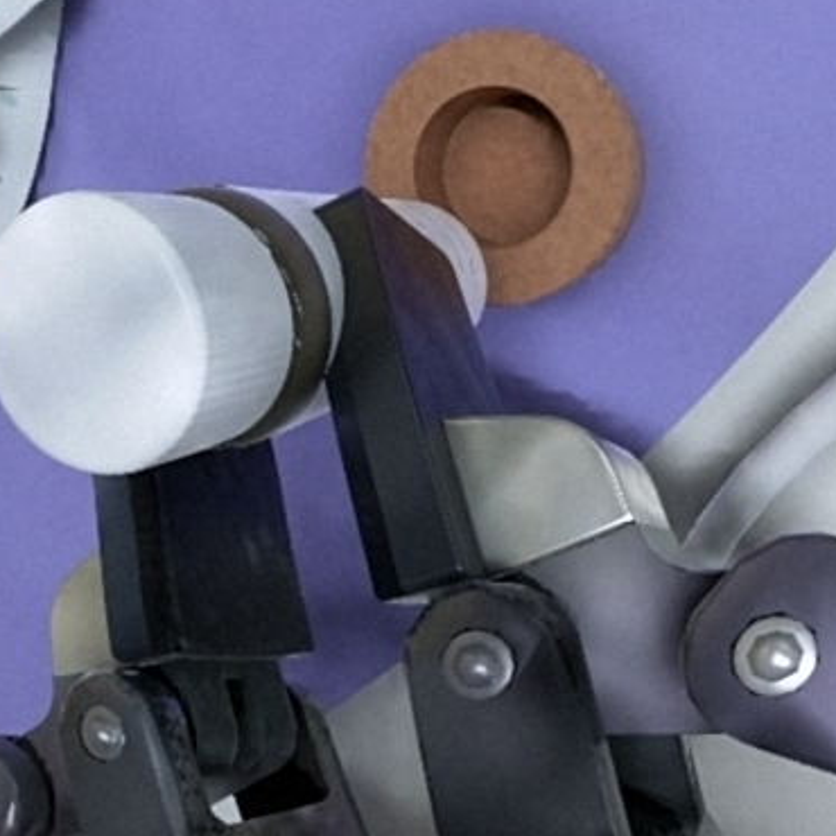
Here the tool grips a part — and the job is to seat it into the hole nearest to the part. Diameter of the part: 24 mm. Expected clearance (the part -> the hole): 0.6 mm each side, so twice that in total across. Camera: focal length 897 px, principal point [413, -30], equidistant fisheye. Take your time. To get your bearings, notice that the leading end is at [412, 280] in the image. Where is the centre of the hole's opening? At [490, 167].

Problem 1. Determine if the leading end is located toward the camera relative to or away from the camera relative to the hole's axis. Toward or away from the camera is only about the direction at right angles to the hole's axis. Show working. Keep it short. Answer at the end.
Leading end at [412, 280], hole at [490, 167]
Gap along the axis ≈ 7.1 mm
Pushed straight in, it lands at [429, 277]
Its miss has a component of 70.3 px away from the camera
Scale that way ≈ 6.2 px/mm
Offset = 70.3 / 6.2 = 11.3 mm
=> away
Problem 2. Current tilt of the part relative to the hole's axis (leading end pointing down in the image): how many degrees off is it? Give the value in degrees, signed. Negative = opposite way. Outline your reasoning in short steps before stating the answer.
Leading end at [412, 280]
50 mm back along its center line: [249, 311]
If it were straight, that would be at [216, 318]
The difference has a component of 7.6 px up in the image
At about 10.12 px/mm, that's 7.6 / 10.12 = 0.8 mm
Its back end leans asin(0.8 / 50) = 1° that way, so its leading end points down in the image
=> 1
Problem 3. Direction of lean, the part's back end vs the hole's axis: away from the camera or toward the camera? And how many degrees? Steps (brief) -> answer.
Leading end at [412, 280]
50 mm back along its center line: [249, 311]
If it were straight, that would be at [216, 318]
The difference has a component of 32.8 px toward the camera
At about 8.57 px/mm, that's 32.8 / 8.57 = 3.8 mm
Its back end leans asin(3.8 / 50) = 4° that way, so its leading end points away from the camera
=> toward, 4 degrees
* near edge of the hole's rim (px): [572, 157]
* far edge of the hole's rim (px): [413, 175]
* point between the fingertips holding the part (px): [271, 284]
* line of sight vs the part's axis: 18 degrees
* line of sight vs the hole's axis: 17 degrees
